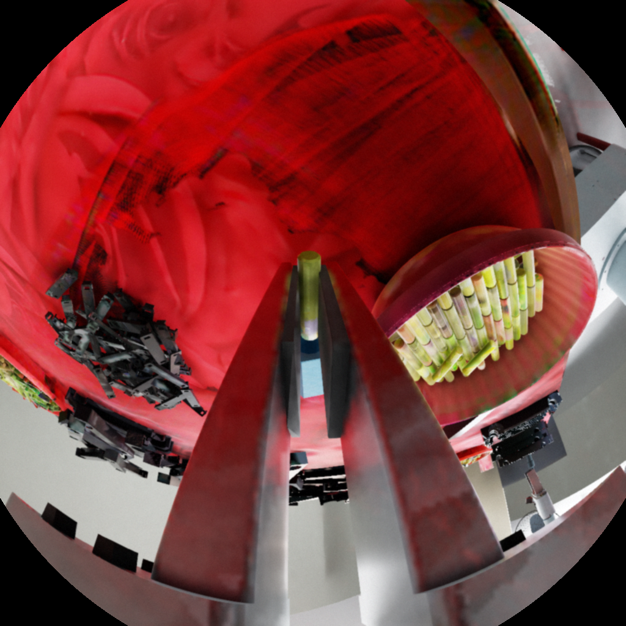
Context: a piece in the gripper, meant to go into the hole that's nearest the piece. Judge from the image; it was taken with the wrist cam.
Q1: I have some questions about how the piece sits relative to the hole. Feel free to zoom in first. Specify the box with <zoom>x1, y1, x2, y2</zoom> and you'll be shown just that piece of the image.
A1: <zoom>260, 270, 390, 400</zoom>
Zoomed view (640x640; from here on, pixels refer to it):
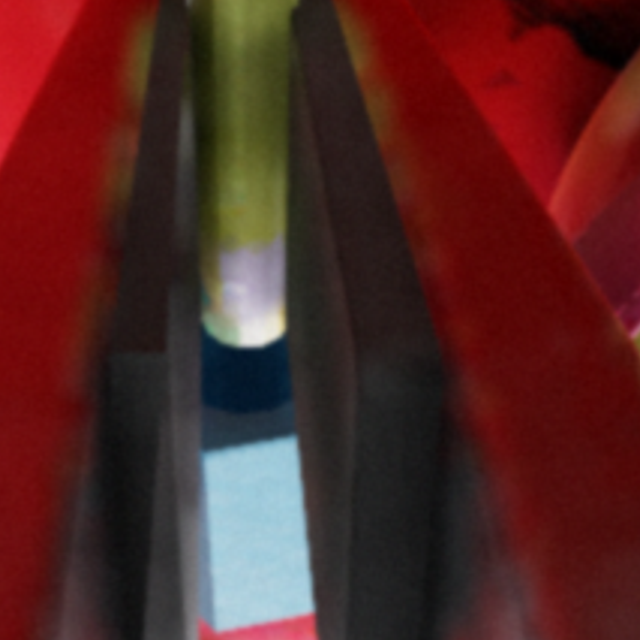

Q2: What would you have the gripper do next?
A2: It's lined up and straight, so push it straight in.
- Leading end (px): [246, 318]
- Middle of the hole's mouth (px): [245, 355]
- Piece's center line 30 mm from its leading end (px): [243, 16]
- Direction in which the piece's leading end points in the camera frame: [0.00, 0.74, 0.68]
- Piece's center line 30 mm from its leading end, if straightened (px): [243, 22]
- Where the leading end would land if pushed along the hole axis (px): [247, 371]
